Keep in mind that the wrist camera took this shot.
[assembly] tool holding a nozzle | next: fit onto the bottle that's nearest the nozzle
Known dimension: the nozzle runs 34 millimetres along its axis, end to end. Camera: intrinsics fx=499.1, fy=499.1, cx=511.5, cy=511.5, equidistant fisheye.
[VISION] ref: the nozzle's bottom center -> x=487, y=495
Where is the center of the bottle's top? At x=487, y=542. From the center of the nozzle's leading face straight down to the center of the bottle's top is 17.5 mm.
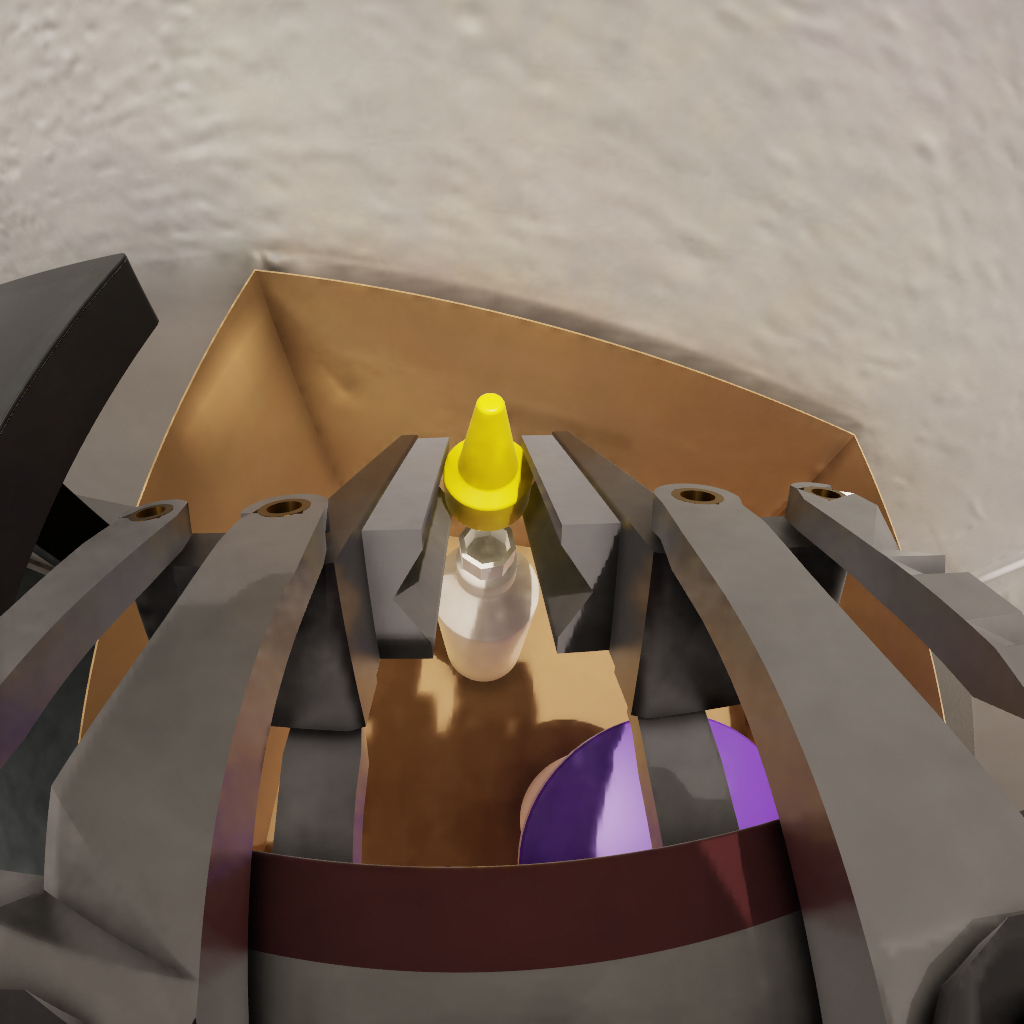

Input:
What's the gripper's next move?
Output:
Move the nozzle 4.4 mm toward the viewer. Then guide it straight on.

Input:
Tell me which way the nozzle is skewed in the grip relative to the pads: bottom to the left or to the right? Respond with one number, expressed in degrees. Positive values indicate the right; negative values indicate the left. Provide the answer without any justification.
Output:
-1
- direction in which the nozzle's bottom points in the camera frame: [-0.06, 0.47, 0.88]
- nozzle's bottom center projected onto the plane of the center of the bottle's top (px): x=486, y=527
